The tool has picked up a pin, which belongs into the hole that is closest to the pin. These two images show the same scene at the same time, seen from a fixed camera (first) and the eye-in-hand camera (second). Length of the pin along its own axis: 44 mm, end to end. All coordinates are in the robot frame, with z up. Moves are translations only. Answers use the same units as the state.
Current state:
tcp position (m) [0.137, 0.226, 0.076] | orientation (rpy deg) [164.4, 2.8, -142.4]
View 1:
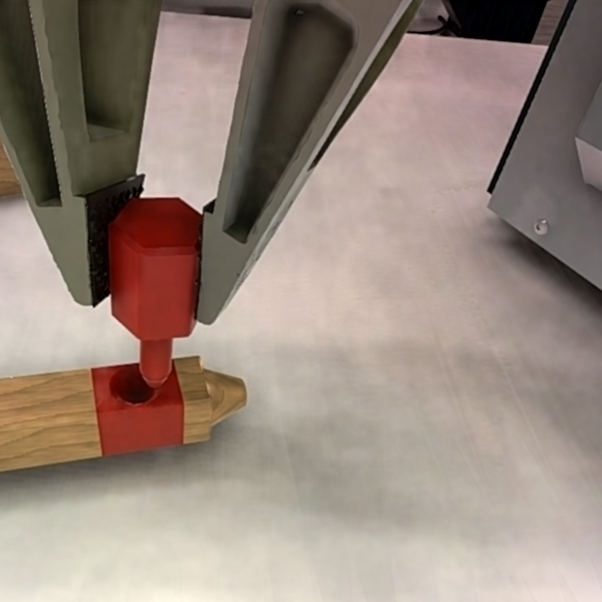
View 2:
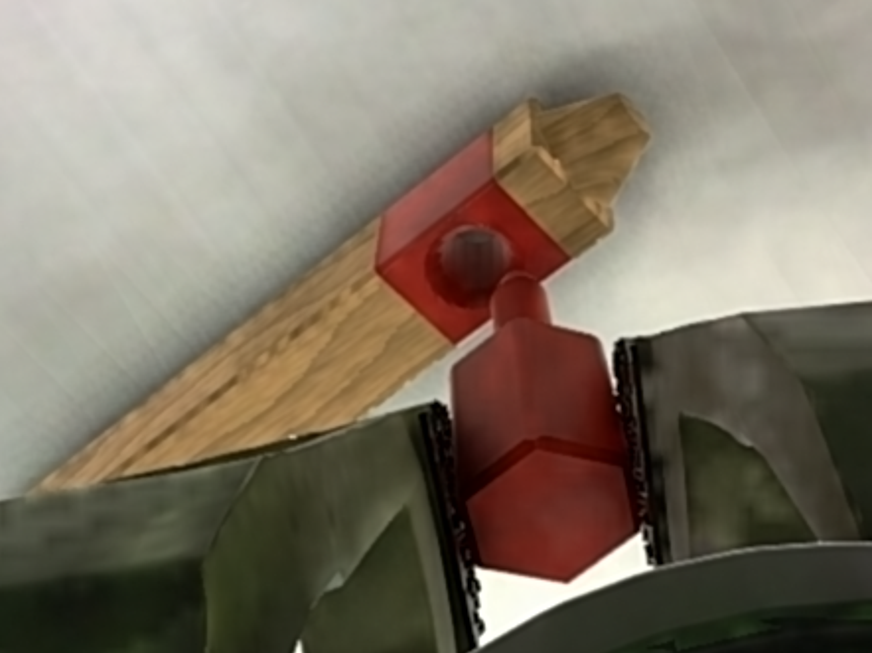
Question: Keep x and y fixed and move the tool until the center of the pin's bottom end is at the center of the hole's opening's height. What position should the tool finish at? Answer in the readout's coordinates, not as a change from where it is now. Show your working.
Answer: Now at [0.137, 0.226, 0.076]
Move by [0.000, 0.000, -0.003]
x: 0.137 + 0.000 = 0.137
y: 0.226 + 0.000 = 0.226
z: 0.076 - 0.003 = 0.073
Answer: [0.137, 0.226, 0.073]

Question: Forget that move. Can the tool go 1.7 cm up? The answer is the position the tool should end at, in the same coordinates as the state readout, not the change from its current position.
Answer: [0.137, 0.226, 0.093]

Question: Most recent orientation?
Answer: [164.4, 2.8, -142.4]
